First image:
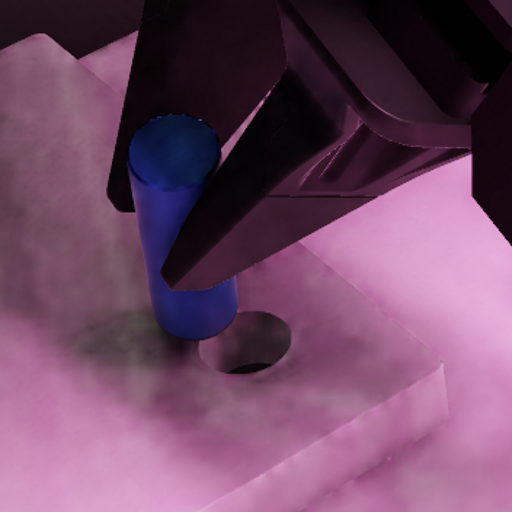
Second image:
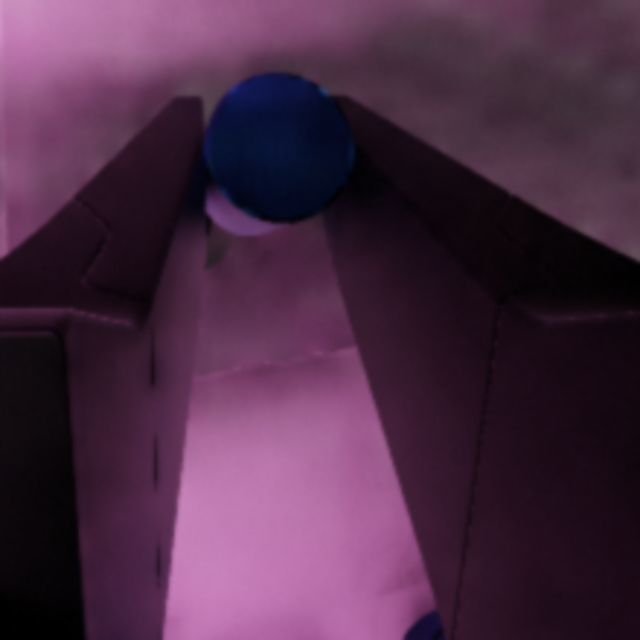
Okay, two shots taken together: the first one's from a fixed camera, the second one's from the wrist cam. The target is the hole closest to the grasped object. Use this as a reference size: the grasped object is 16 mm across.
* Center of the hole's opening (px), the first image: [244, 341]
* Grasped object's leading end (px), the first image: [195, 305]
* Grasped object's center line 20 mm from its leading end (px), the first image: [187, 246]
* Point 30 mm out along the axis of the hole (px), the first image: [221, 217]
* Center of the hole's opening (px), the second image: [190, 217]
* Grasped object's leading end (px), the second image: [246, 184]
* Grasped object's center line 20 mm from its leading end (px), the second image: [256, 172]
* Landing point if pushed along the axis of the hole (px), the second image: [233, 185]
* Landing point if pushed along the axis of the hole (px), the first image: [200, 330]
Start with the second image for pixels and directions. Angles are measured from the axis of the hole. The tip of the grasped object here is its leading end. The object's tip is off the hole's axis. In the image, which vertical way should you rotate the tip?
Up
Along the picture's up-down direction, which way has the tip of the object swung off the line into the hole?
Downward
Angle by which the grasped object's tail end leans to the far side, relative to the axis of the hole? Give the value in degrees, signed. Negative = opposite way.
-17
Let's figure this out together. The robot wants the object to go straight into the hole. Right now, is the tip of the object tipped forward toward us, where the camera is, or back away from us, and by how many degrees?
Back away from us, 17 degrees.
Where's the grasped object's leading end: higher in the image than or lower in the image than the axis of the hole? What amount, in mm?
Higher, 5.4 mm
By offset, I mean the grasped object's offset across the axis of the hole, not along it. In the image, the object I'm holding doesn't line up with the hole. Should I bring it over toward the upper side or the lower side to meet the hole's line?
lower
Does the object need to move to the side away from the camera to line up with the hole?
No
